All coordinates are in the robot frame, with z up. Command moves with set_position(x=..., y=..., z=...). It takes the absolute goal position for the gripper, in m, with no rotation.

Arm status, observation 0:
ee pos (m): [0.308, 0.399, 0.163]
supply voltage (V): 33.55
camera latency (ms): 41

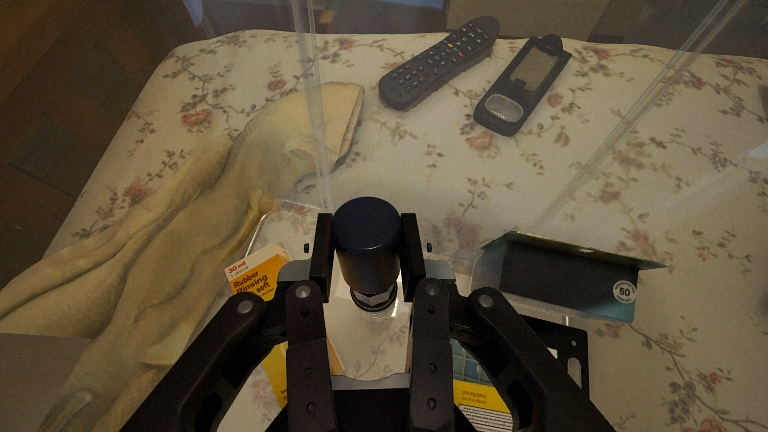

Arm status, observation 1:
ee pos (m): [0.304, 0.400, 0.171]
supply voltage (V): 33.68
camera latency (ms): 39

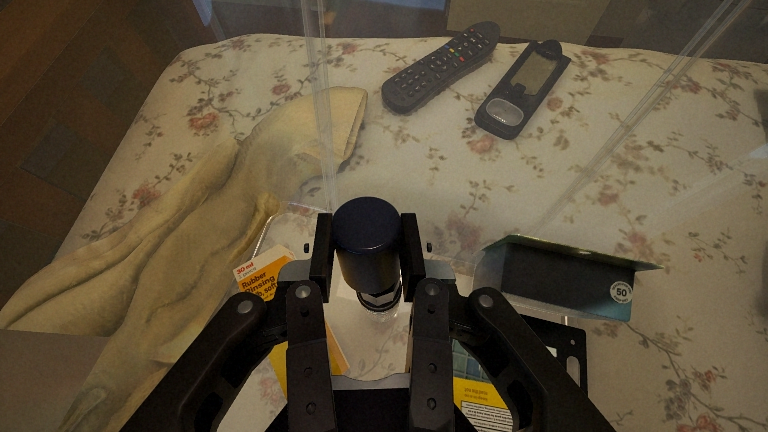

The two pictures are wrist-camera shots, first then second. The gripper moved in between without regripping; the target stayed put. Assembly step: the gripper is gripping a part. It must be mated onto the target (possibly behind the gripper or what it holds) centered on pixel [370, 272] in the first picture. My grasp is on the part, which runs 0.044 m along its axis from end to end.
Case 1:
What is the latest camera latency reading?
39 ms

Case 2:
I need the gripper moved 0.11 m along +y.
set_position(x=0.304, y=0.510, z=0.171)
